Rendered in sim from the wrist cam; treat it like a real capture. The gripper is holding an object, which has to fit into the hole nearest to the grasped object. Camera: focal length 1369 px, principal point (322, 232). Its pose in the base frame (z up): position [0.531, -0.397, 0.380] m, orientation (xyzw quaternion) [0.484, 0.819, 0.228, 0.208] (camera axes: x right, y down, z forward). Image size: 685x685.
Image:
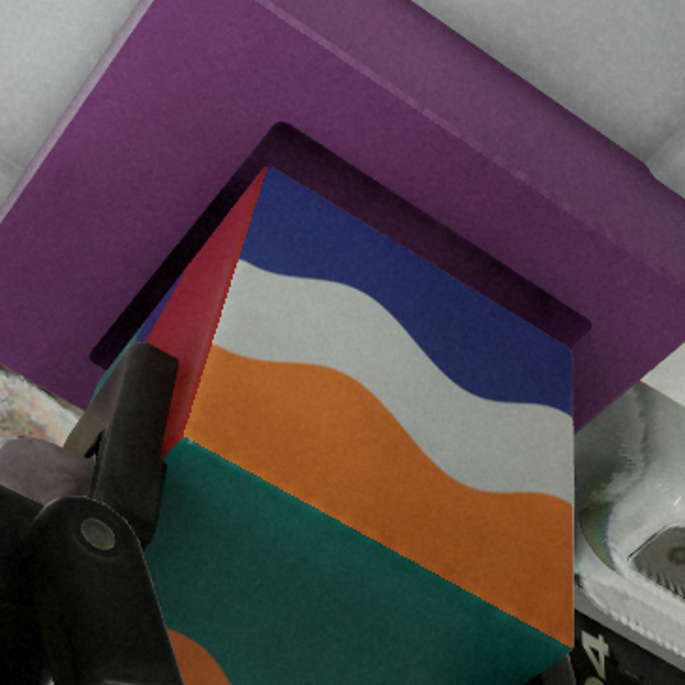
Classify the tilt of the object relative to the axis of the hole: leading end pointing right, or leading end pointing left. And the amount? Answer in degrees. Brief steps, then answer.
Leading end at (326, 364)
50 mm back along its center line: (274, 615)
If it were straight, that would be at (281, 611)
The difference has a component of 7.0 px left
At about 7.54 px/mm, that's 7.0 / 7.54 = 0.9 mm
Its tail end leans asin(0.9 / 50) = 1° that way, so its leading end points right
So: right, 1 degree
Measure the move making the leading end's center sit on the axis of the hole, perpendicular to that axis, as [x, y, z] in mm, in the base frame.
[3.1, 1.2, 0.0]
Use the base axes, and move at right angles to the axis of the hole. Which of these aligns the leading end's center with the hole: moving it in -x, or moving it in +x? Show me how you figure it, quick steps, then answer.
Move right ≈ 0.1 mm, along [-0.32, 0.95, 0.00]
Move away from the camera ≈ 3.4 mm, along [0.95, 0.32, 0.00]
x: 0.1 × -0.32 + 3.4 × 0.95 = 3.2 mm
So: +x
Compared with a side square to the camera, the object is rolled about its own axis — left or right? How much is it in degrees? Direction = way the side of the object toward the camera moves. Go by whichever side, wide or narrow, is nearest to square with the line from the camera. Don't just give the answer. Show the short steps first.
Across its leading end, its midline runs from (175, 278) to (468, 446)
Square to the camera, that would run from (155, 328) to (498, 401)
So it's rolled about 24° right
So: right, 24 degrees
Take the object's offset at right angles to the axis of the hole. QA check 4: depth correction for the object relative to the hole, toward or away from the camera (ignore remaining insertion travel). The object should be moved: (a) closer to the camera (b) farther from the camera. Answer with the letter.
b
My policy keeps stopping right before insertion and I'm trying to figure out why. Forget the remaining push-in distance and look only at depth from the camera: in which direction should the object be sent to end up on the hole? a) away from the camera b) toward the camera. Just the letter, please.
a
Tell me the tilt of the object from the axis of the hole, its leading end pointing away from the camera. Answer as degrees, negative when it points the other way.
-1
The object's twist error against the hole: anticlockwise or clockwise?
The twist error is anticlockwise.
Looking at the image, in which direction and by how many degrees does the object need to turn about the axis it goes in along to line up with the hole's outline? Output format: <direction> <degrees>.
clockwise 2
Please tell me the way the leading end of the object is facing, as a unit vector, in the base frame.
[-0.03, 0.01, -1.00]
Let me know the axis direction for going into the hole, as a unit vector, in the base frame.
[0.00, 0.00, -1.00]
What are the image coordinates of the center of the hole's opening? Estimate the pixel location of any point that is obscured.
(331, 342)
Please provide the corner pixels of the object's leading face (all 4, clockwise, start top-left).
(267, 158), (576, 347), (374, 533), (96, 381)
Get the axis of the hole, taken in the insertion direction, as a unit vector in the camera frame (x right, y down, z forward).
[0.12, -0.57, 0.81]
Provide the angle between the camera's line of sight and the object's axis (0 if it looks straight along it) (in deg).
43 degrees
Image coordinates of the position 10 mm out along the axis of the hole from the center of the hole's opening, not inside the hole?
(324, 381)
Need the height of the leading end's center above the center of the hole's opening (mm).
9.8 mm
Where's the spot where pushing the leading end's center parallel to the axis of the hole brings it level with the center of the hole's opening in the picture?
(333, 326)
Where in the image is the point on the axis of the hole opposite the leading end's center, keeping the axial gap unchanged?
(324, 380)
